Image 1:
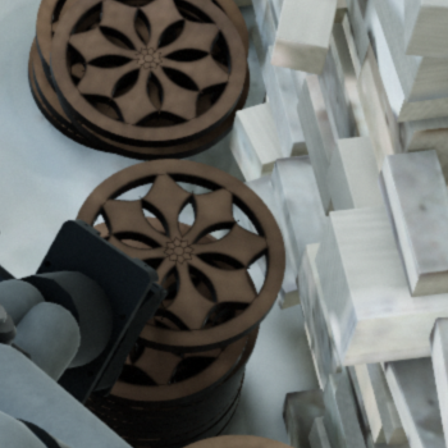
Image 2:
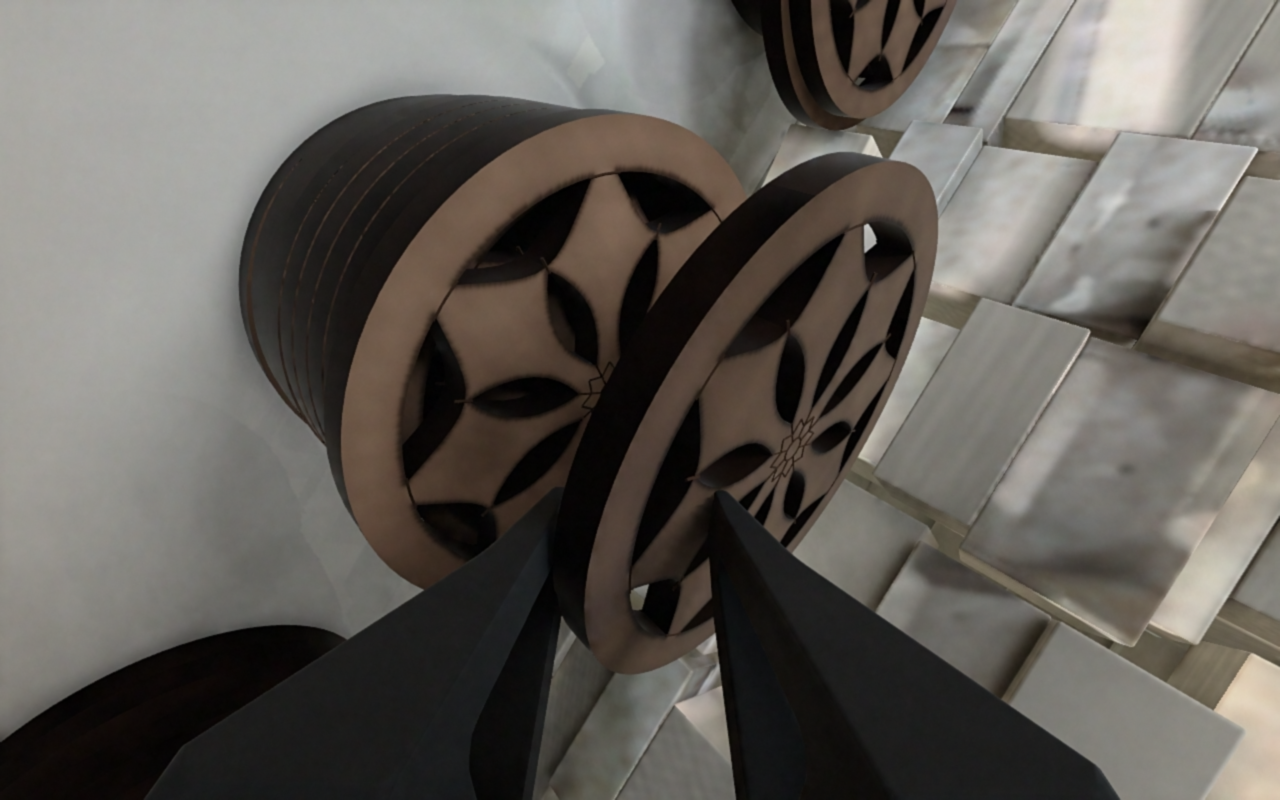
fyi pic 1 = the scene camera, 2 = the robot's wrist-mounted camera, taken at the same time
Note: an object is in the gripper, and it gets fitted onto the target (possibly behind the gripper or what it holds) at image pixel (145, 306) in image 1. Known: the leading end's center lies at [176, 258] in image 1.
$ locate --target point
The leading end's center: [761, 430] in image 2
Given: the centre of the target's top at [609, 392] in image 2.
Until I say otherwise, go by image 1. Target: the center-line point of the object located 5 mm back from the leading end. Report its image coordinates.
[177, 254]
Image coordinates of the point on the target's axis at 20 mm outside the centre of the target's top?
[149, 291]
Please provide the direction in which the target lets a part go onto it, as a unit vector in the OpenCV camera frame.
[-0.07, 0.51, 0.86]
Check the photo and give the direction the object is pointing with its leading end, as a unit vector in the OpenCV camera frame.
[-0.09, 0.50, 0.86]
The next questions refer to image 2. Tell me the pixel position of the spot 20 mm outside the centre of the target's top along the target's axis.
[661, 425]
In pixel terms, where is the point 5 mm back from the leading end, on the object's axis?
[777, 439]
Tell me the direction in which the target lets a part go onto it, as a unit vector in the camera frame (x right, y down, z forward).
[-0.69, -0.43, 0.58]
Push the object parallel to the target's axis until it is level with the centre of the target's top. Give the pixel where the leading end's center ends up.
[665, 375]
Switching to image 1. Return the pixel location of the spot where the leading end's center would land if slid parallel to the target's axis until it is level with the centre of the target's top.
[170, 286]
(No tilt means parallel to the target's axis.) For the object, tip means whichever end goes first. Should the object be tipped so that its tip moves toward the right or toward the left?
Its tip should move toward the right.
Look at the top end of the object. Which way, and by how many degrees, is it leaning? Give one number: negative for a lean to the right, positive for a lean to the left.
-2°
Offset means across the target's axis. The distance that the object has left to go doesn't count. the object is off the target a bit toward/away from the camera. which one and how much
away, 18.4 mm
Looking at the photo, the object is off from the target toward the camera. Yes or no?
No
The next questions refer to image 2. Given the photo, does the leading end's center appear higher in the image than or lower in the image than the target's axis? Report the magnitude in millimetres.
higher, 12.3 mm
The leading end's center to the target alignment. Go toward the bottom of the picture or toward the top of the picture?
down
